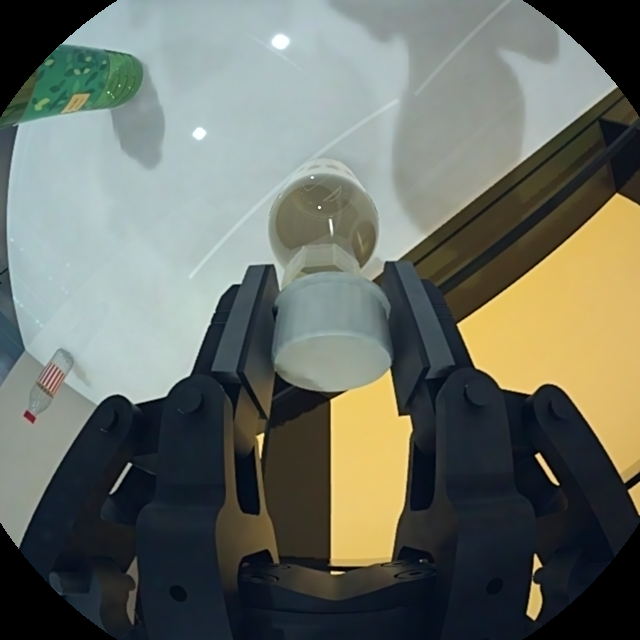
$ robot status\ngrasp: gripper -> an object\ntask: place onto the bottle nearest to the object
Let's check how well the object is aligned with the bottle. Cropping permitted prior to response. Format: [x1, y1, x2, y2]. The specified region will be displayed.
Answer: [240, 220, 410, 390]
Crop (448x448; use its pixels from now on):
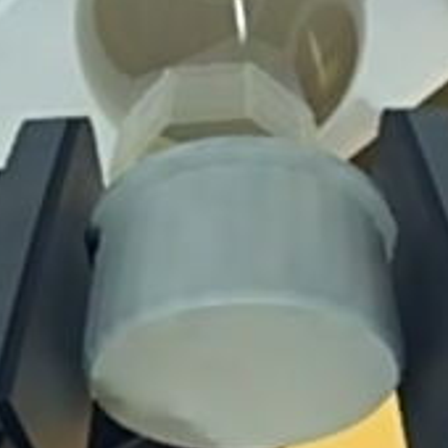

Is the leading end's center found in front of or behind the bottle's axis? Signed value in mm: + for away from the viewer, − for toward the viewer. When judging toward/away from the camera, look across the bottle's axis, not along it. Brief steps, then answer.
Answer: Leading end at x=240, y=255, bottle at x=217, y=203
Gap along the axis ≈ 9.9 mm
Pushed straight on, it lands at x=239, y=202
Its miss has a component of 1.3 px toward the viewer
Scale that way ≈ 7.03 px/mm
Offset = 1.3 / 7.03 = 0.2 mm
So: -0.2

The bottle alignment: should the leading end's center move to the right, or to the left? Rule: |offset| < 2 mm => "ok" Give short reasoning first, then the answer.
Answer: Leading end at x=240, y=255, bottle at x=217, y=203
Gap along the axis ≈ 9.9 mm
Pushed straight on, it lands at x=239, y=202
Its miss has a component of 21.4 px to the right
Scale that way ≈ 8.58 px/mm
Offset = 21.4 / 8.58 = 2.5 mm
So: left

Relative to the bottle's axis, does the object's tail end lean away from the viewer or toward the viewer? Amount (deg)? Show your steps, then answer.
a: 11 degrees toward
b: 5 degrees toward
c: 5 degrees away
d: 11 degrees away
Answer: Leading end at x=240, y=255
10 mm back along its center line: x=242, y=335
If it were straight, that would be at x=242, y=323
The difference has a component of 14.2 px away from the viewer
At about 7.35 px/mm, that's 14.2 / 7.35 = 1.9 mm
Its tail end leans asin(1.9 / 10) = 11° that way, so its leading end points toward the viewer
So: d

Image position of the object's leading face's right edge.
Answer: x=394, y=254

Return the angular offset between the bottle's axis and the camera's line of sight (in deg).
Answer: 35

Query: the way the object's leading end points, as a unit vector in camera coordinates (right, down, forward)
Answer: [0.00, -0.78, 0.63]

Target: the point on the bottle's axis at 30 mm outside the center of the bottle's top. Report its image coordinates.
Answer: x=214, y=409
